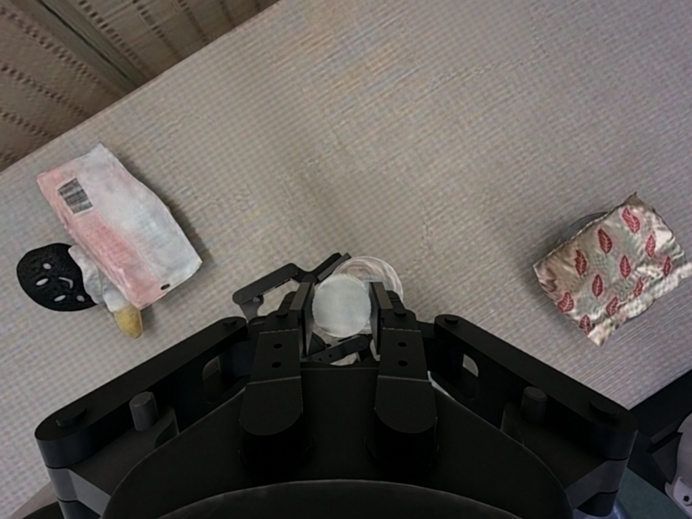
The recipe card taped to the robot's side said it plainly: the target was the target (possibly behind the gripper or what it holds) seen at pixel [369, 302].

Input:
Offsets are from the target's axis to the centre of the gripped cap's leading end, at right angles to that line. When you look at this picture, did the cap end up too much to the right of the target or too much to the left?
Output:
left

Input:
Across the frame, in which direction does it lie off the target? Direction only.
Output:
left

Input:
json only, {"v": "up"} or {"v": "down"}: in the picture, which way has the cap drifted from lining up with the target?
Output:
{"v": "up"}

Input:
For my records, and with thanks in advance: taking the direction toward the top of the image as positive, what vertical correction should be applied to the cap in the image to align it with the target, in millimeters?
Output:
-2 mm

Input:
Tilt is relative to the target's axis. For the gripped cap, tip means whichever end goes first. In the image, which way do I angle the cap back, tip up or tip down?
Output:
Tip down

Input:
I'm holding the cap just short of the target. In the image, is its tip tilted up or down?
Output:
Up
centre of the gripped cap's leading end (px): [341, 301]
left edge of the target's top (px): [348, 302]
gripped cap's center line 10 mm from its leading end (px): [341, 305]
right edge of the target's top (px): [391, 302]
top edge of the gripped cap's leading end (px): [341, 273]
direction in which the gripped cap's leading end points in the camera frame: [0.01, -0.09, 1.00]
